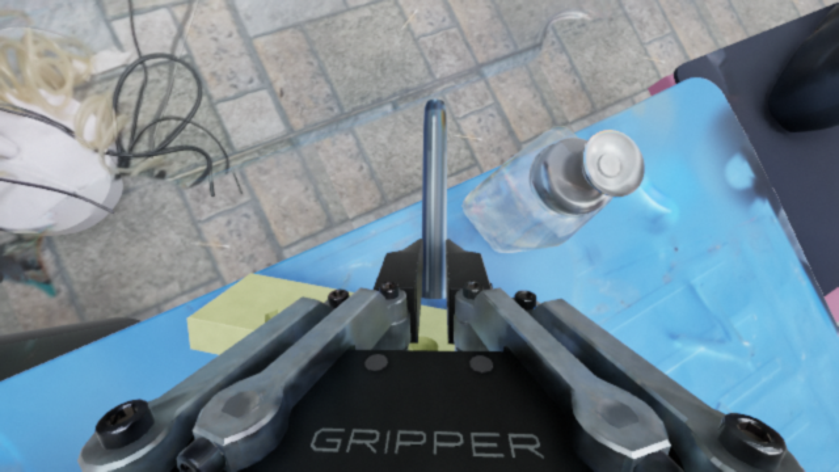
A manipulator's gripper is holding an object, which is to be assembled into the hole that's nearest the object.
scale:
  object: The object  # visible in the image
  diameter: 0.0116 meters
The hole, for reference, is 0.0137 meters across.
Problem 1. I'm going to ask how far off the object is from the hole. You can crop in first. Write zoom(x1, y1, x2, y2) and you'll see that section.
zoom(340, 170, 560, 390)
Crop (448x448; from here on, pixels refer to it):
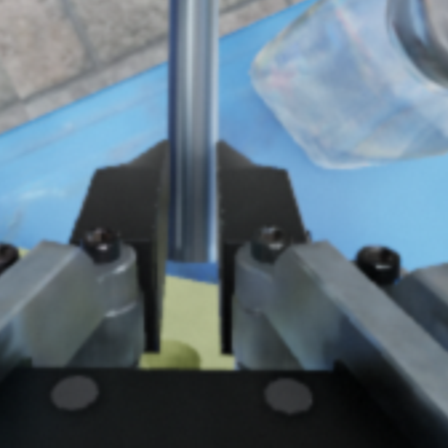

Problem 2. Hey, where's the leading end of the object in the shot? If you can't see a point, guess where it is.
(191, 259)

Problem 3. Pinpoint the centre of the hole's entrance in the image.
(172, 358)

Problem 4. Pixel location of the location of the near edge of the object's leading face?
(189, 263)

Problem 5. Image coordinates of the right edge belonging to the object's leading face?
(217, 259)

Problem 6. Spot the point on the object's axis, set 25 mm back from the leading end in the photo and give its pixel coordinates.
(192, 147)

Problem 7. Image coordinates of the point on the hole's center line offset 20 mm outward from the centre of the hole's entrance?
(185, 286)

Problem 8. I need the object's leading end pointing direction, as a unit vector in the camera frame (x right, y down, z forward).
[-0.01, 1.00, -0.05]

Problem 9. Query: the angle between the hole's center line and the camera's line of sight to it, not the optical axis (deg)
52

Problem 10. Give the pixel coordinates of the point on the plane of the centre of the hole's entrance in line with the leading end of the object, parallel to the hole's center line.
(173, 358)

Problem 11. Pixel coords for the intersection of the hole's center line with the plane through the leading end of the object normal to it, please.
(190, 258)

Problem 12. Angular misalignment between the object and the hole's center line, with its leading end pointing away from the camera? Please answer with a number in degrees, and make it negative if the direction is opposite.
-22

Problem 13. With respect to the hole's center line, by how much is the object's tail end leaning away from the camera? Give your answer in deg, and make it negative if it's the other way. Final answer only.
22

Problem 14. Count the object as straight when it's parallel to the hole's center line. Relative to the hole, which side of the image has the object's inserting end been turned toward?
Right

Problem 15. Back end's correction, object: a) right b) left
a

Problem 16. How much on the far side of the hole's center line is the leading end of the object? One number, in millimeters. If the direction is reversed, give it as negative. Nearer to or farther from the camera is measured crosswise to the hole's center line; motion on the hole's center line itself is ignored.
0

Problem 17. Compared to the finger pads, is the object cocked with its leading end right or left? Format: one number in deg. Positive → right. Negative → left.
-1
